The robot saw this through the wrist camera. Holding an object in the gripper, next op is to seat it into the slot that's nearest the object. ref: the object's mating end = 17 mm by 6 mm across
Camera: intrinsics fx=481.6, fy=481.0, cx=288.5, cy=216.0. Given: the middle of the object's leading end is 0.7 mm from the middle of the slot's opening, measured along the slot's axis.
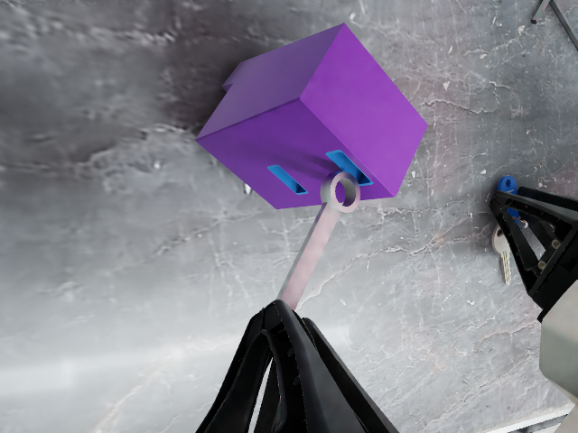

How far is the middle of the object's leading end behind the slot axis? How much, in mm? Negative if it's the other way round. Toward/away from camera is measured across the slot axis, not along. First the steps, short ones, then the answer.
Leading end at [348, 175], slot at [349, 168]
Gap along the axis ≈ 0.7 mm
Pushed straight in, it lands at [349, 174]
Its miss has a component of 5.3 px away from the viewer
Scale that way ≈ 1.27 px/mm
Offset = 5.3 / 1.27 = 4.2 mm
So: +4.2
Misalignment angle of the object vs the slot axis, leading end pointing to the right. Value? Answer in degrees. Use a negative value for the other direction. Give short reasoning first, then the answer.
Leading end at [348, 175]
50 mm back along its center line: [296, 285]
If it were straight, that would be at [294, 284]
The difference has a component of 2.6 px to the right
At about 2.77 px/mm, that's 2.6 / 2.77 = 0.9 mm
Its tail end leans asin(0.9 / 50) = 1° that way, so its leading end points to the left
So: -1
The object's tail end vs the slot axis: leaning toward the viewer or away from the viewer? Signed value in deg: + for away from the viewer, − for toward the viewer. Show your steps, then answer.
If it were straight, the object would be seen about 61° from end-on
It's seen about 61° from end-on
Its tail end leans 61 - 61 = 0°
So: 0
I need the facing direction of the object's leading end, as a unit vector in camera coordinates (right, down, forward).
[0.43, -0.83, 0.37]
